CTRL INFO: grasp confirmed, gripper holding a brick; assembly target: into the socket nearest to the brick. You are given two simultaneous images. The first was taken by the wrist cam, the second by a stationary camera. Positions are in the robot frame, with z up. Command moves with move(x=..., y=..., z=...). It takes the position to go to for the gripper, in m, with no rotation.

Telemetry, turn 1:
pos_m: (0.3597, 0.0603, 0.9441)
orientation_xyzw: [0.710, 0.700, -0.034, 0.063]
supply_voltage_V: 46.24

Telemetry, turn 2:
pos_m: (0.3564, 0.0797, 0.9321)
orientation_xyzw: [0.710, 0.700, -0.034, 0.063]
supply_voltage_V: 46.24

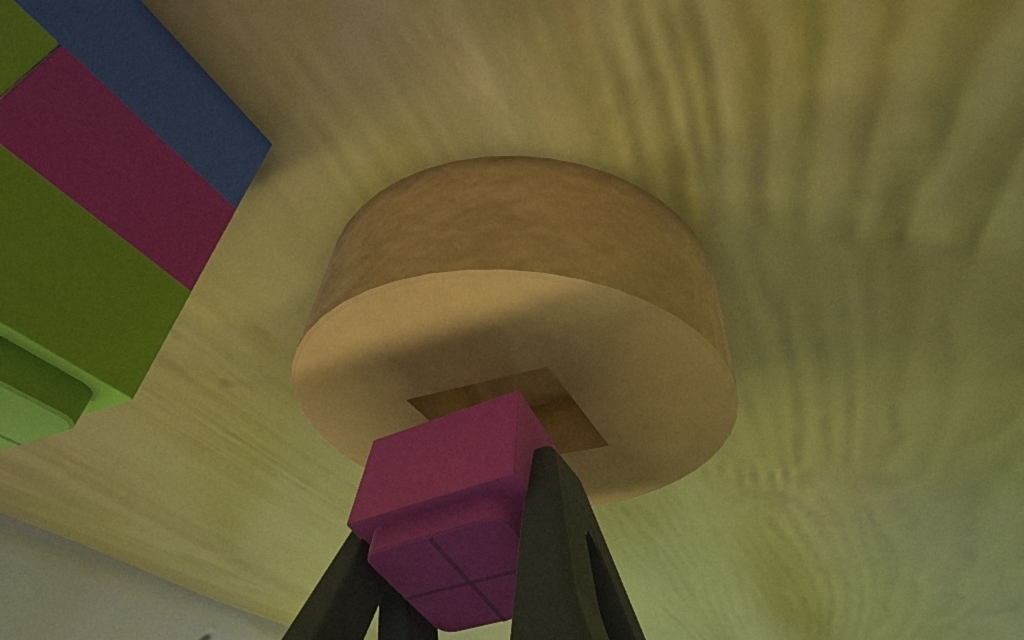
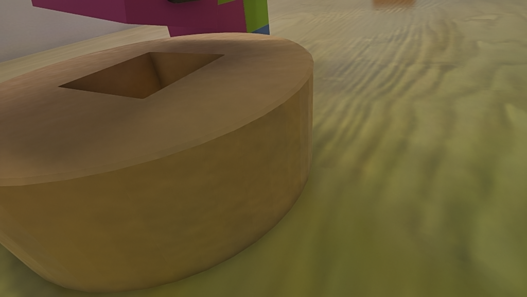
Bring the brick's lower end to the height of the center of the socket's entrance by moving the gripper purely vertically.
move(x=0.3564, y=0.0797, z=0.9198)
